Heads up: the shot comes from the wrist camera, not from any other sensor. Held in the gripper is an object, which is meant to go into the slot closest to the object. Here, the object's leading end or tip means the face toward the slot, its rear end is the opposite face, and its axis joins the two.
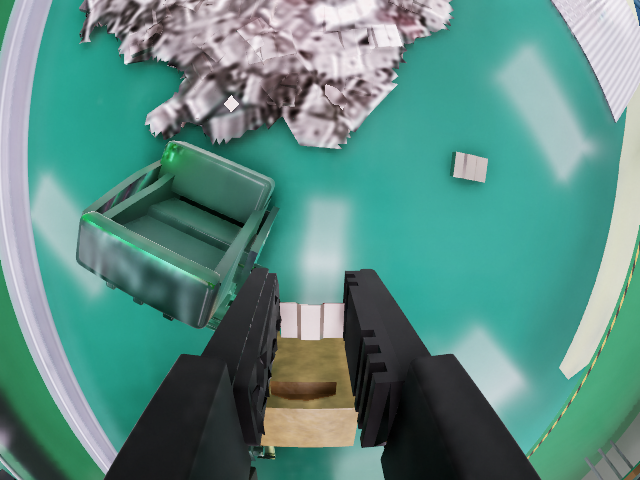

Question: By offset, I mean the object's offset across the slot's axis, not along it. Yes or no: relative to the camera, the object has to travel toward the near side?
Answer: No
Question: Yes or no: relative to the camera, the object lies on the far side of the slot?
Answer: No
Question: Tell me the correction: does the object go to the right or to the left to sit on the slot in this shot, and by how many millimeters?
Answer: To the left, 3.0 millimeters
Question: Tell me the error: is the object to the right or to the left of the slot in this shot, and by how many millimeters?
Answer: To the right, 3.0 millimeters
